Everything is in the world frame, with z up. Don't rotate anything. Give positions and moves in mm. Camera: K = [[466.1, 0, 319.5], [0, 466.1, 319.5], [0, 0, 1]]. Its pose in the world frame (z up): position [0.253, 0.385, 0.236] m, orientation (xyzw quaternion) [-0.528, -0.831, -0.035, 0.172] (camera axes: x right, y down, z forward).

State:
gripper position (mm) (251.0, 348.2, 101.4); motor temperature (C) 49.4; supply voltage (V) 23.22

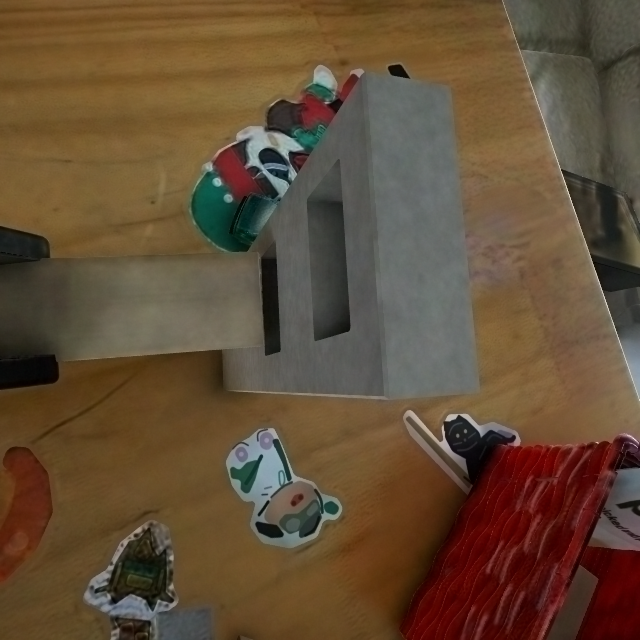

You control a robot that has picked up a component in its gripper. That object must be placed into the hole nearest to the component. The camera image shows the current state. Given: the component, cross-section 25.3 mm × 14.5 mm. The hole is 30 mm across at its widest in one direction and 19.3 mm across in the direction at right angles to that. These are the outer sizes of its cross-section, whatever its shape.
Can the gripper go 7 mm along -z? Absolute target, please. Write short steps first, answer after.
Now at (251.0, 348.2, 101.4)
Move by (0.0, 0.0, -7.0)
x: 251.0 + 0.0 = 251.0
y: 348.2 + 0.0 = 348.2
z: 101.4 - 7.0 = 94.4
Final answer: (251.0, 348.2, 94.4)
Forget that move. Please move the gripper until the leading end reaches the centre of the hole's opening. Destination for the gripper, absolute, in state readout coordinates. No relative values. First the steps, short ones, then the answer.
Now at (251.0, 348.2, 101.4)
Move by (-1.2, 2.6, 0.0)
x: 251.0 - 1.2 = 249.8
y: 348.2 + 2.6 = 350.8
z: 101.4 + 0.0 = 101.4
Final answer: (249.8, 350.8, 101.4)
